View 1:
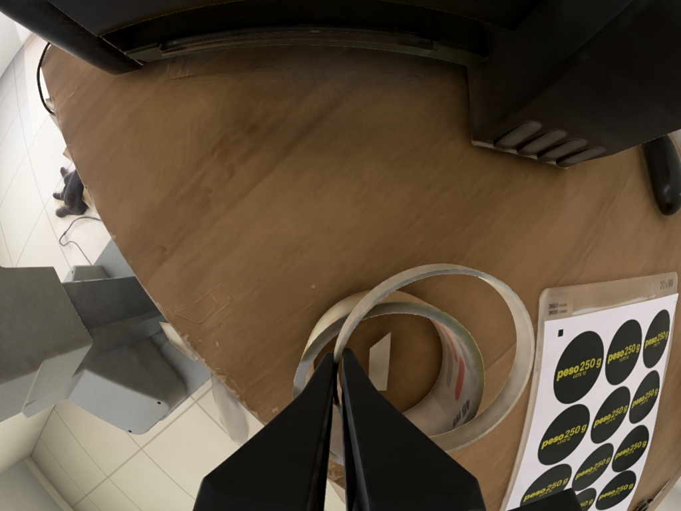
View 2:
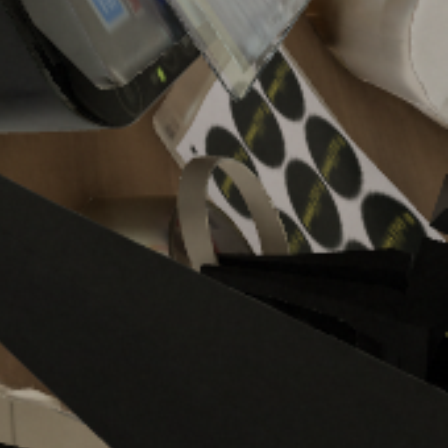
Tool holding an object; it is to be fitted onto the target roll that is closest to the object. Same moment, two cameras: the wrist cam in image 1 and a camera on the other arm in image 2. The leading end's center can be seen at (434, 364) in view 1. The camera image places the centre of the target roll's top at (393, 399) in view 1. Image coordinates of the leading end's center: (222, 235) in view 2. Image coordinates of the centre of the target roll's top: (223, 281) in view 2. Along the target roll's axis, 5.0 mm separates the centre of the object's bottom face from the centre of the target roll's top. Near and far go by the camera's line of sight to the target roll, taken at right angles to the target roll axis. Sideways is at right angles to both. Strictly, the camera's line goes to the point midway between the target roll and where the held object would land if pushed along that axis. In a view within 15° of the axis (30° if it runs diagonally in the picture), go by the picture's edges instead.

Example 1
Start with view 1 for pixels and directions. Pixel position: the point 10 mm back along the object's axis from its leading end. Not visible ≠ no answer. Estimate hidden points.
(441, 374)
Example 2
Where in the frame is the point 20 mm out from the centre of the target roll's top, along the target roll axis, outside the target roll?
(401, 422)
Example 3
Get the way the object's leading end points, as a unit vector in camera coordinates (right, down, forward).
[0.01, -0.09, 1.00]
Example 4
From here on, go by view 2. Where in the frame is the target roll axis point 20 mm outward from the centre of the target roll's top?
(266, 285)
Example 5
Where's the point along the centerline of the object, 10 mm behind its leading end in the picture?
(244, 238)
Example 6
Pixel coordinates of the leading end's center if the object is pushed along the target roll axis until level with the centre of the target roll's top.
(211, 235)
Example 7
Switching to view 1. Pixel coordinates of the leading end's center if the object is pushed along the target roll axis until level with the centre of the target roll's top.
(431, 360)
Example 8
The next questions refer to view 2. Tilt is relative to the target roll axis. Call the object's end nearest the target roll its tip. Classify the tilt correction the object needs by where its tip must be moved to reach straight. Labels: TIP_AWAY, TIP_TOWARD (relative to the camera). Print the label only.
TIP_AWAY
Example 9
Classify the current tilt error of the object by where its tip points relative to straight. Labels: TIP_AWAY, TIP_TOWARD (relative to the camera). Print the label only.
TIP_TOWARD
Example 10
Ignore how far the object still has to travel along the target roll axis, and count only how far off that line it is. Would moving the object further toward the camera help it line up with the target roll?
Yes
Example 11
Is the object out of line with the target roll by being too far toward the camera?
No
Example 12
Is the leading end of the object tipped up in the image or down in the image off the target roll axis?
up
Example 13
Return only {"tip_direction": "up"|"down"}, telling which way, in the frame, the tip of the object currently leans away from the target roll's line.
{"tip_direction": "up"}
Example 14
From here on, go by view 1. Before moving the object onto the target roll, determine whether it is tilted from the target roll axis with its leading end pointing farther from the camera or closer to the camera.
closer
